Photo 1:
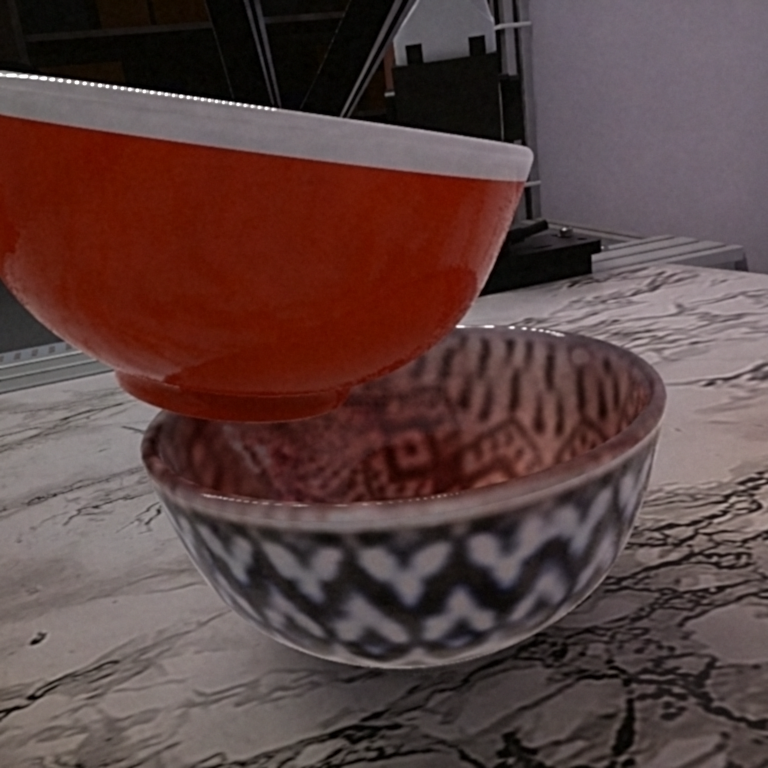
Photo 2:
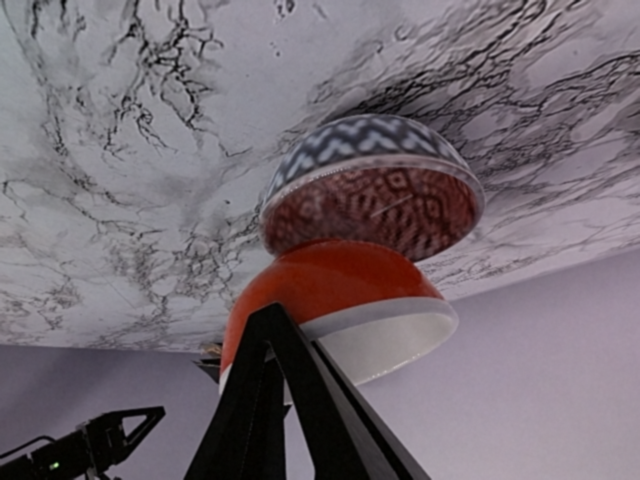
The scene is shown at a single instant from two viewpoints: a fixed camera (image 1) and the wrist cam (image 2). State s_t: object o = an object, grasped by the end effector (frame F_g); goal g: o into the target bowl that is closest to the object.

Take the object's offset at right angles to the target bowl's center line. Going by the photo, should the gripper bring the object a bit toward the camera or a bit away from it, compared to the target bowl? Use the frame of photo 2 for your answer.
A bit toward the camera, 16.9 mm.

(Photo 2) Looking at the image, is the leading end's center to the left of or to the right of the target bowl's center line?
Left

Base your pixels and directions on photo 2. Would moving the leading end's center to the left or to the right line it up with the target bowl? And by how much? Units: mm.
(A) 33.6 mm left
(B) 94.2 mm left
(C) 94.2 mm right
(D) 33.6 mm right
D

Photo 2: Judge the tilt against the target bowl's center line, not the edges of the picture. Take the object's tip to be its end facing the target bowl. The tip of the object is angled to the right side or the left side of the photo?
It is angled to the left side.

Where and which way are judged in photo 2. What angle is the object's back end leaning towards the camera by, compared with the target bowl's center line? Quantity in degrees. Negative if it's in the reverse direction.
7

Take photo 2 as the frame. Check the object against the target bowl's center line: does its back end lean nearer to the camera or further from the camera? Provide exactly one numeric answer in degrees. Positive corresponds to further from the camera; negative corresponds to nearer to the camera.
-7
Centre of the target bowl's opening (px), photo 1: (398, 390)
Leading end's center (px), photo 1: (235, 382)
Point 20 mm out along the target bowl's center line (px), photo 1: (388, 308)
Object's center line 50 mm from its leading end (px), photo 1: (253, 162)
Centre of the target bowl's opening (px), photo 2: (368, 235)
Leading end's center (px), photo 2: (312, 265)
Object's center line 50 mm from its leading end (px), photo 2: (338, 346)
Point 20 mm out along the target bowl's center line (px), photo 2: (373, 269)
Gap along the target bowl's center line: 7.2 mm
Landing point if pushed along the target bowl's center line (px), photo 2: (311, 254)
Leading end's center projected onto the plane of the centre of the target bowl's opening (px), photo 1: (240, 410)

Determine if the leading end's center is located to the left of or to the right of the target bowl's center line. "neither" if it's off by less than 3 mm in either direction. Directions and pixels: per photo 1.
Left

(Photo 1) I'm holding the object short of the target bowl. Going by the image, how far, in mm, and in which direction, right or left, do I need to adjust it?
37.5 mm, right
